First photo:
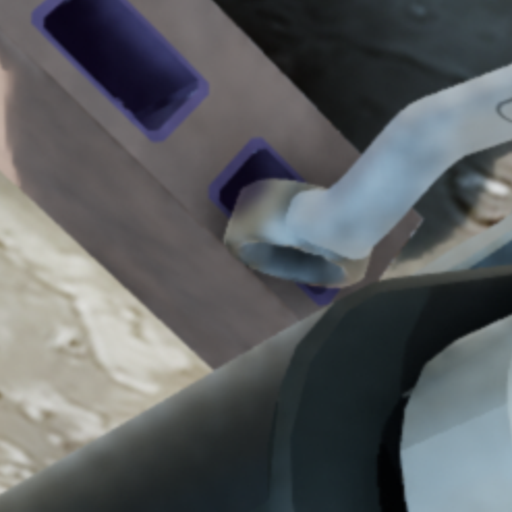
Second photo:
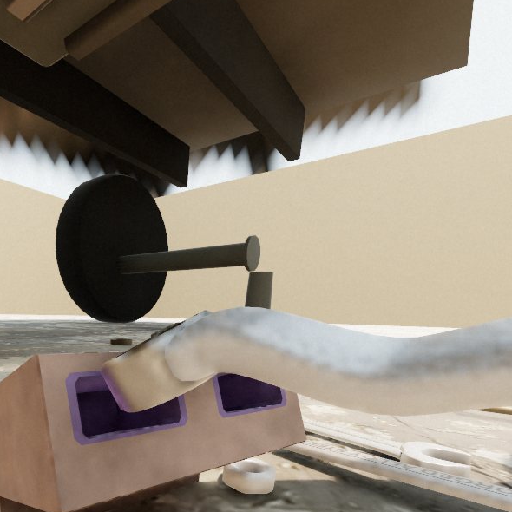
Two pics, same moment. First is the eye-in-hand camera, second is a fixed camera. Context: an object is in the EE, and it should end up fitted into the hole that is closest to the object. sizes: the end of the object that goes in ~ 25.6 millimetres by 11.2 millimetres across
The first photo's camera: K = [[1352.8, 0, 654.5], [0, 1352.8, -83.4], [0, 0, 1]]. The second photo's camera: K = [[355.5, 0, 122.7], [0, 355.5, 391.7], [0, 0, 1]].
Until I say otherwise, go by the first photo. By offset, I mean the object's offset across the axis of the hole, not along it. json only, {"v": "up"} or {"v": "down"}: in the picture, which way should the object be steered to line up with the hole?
{"v": "up"}
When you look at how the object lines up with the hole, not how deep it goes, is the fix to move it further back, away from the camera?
Yes
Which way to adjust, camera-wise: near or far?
Far.
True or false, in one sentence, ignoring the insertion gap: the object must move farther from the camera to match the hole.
True, it must move farther from the camera.
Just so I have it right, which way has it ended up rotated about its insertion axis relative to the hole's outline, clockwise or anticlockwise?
Anticlockwise
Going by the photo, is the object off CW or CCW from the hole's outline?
It's off 21.8° CCW.
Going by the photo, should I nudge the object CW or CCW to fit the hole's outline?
Nudge it 21.8° CW.
